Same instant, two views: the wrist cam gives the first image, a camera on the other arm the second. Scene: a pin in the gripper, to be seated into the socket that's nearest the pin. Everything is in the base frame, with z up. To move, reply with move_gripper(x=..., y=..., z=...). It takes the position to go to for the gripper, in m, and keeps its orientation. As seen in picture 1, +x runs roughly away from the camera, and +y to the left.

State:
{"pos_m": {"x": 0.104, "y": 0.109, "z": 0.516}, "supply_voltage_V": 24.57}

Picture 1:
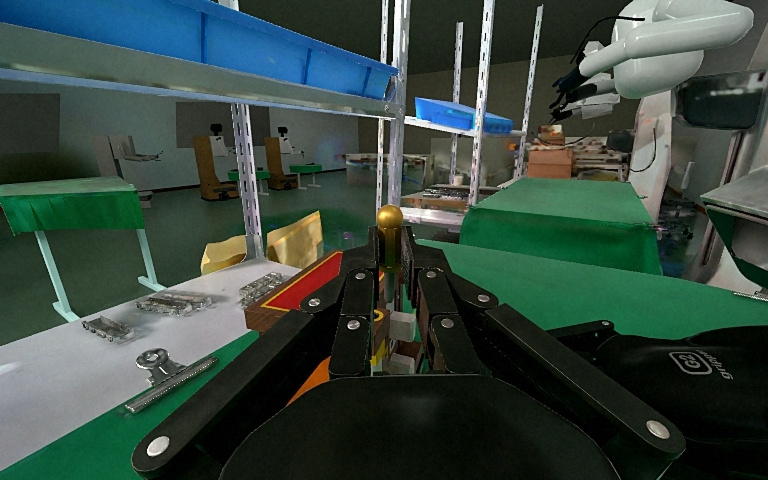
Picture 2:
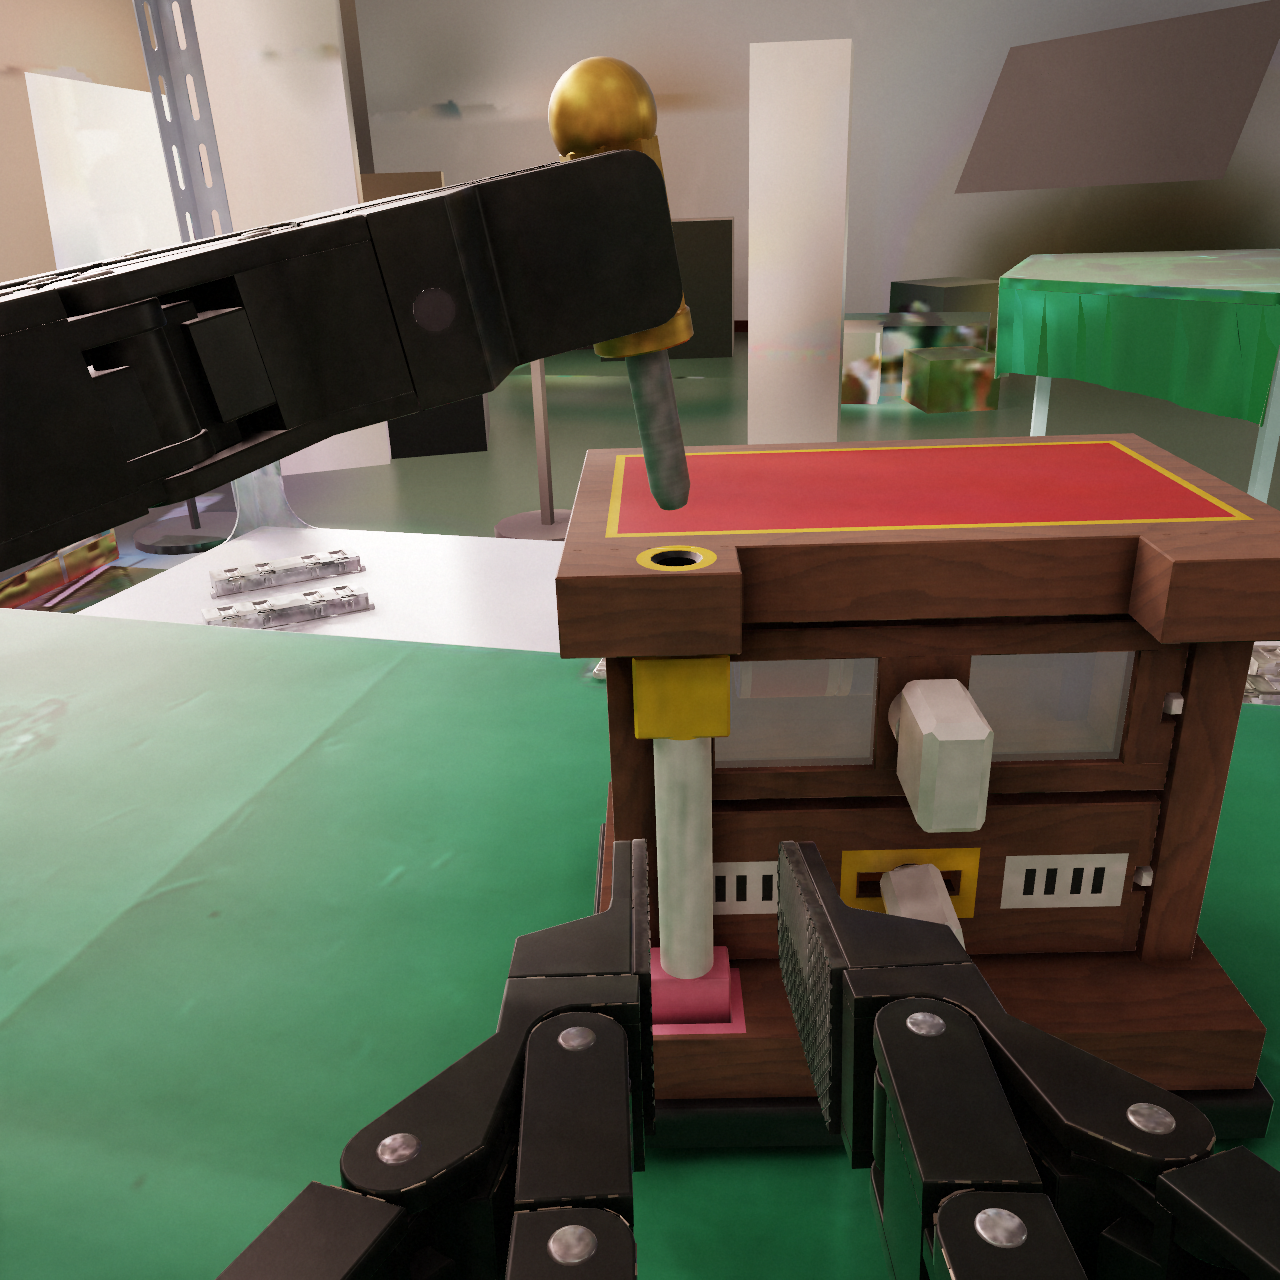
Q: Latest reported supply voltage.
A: 24.57 V
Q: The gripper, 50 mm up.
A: move_gripper(x=0.104, y=0.109, z=0.566)
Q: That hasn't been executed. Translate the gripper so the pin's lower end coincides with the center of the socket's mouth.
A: move_gripper(x=0.108, y=0.119, z=0.504)
